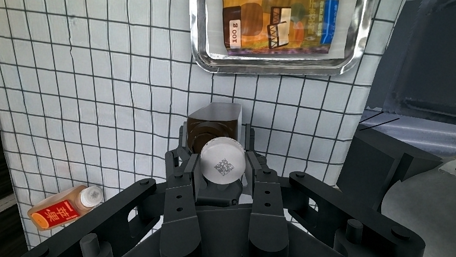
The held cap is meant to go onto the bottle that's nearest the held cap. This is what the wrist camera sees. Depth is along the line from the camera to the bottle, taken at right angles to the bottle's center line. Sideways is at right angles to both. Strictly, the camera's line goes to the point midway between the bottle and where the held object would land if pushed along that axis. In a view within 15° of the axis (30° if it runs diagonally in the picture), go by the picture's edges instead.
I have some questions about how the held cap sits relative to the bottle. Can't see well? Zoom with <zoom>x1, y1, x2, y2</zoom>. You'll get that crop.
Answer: <zoom>170, 110, 280, 220</zoom>
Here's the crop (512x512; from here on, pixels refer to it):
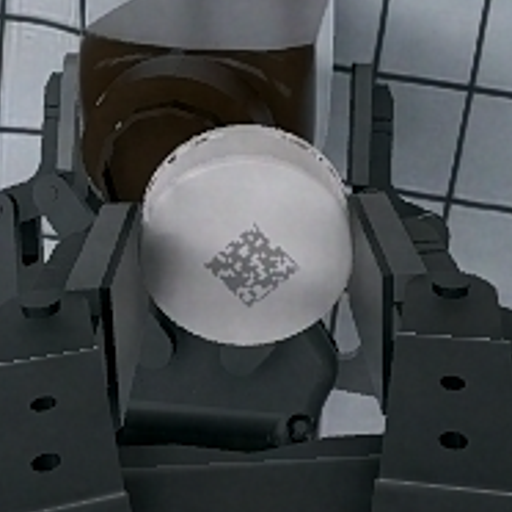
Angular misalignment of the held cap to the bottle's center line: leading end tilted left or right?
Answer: left
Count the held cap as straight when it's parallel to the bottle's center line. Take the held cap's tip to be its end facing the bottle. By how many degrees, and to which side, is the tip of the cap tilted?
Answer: 9° to the left
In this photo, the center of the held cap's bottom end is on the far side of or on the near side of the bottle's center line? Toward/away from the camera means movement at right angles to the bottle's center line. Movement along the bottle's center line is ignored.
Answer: near side
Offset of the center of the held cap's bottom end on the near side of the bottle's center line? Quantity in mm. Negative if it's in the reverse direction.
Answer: +10.2
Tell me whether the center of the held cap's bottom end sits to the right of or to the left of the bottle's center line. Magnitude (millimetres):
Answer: 17.1 mm right
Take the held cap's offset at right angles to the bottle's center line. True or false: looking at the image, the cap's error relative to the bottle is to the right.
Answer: True
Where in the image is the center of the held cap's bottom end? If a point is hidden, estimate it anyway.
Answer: x=246, y=220
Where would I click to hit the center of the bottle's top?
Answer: x=170, y=180
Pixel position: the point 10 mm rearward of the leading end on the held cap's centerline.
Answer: x=246, y=248
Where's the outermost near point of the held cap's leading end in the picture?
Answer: x=286, y=131
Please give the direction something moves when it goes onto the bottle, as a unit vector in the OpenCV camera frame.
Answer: [0.10, -0.28, 0.95]
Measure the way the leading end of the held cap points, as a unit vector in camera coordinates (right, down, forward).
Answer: [-0.04, -0.35, 0.94]
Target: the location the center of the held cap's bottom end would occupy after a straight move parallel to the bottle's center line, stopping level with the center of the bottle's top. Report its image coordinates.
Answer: x=260, y=172
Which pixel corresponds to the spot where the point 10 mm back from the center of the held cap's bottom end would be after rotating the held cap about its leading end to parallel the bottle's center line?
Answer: x=238, y=244
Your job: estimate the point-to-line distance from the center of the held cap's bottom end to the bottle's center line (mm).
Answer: 19.9
